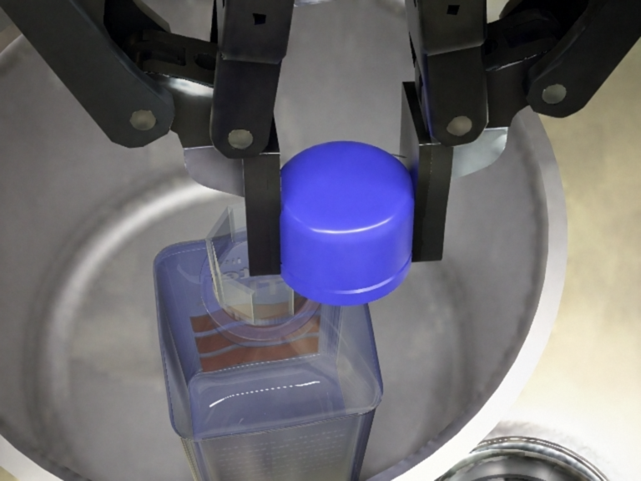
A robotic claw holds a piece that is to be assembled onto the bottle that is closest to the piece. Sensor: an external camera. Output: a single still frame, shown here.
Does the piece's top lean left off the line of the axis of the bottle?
Yes
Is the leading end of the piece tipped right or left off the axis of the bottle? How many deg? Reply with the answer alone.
Right, 2°
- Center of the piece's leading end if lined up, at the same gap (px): (259, 230)
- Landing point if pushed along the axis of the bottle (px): (341, 267)
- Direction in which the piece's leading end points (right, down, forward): [0.01, 0.69, 0.72]
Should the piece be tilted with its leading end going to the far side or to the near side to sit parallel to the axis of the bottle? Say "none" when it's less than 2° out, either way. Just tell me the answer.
Far side
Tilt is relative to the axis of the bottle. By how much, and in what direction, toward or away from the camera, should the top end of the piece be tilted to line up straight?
18° toward the camera
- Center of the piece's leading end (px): (343, 253)
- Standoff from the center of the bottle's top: 7.8 mm
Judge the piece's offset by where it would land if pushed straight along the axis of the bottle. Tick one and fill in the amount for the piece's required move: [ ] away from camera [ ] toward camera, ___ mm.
Away from camera, 5.4 mm
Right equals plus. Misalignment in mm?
19.5 mm
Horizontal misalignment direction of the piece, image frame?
right
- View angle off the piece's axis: 43°
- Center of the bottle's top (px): (260, 244)
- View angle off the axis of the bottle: 25°
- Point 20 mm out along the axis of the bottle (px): (257, 206)
